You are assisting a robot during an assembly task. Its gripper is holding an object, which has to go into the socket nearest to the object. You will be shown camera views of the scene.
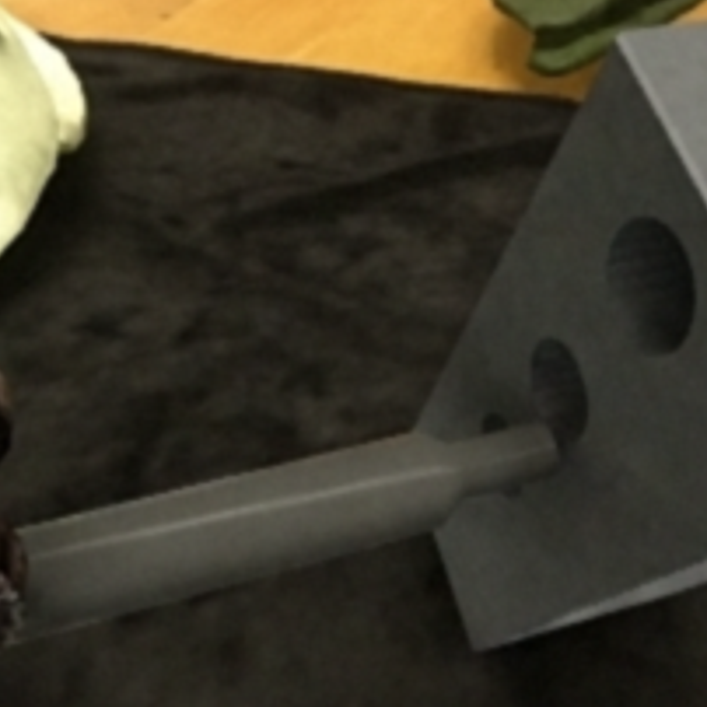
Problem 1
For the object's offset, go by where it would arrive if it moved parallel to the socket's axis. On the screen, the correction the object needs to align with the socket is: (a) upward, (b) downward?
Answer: (a) upward
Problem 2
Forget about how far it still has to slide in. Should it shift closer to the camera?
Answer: Yes
